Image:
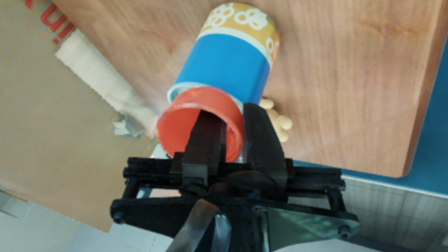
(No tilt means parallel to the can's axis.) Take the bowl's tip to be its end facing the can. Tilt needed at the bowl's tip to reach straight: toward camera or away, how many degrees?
Toward, 23.5°
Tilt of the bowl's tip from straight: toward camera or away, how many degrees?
Away, 23.5°
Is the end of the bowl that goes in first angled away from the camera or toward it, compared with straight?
away
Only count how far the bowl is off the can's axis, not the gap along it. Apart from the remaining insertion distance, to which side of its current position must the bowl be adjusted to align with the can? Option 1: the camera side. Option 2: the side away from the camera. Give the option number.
2
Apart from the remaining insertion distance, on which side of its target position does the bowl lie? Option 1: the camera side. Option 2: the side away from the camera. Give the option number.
1
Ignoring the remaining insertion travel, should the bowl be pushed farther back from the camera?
Yes.
